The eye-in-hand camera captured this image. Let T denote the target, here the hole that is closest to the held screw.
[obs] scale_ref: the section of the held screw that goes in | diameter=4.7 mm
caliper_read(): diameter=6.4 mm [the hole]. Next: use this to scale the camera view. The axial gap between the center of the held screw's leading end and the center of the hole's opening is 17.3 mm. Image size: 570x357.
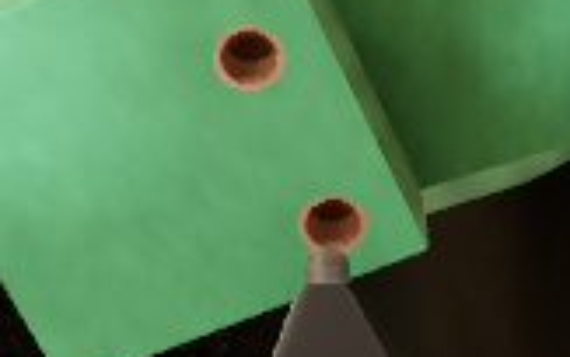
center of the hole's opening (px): (333, 224)
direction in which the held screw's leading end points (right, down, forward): [0.00, -0.48, 0.87]
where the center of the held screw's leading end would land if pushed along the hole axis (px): (324, 180)

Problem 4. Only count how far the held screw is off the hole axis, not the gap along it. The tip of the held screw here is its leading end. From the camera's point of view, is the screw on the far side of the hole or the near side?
The near side

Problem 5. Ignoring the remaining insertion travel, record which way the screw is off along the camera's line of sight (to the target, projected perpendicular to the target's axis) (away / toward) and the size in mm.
Toward, 5.8 mm

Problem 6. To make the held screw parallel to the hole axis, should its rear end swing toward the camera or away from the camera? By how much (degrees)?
Unclear from this view: somewhere between 40.0° toward and 3.0° toward. A closer look or another angle would help.
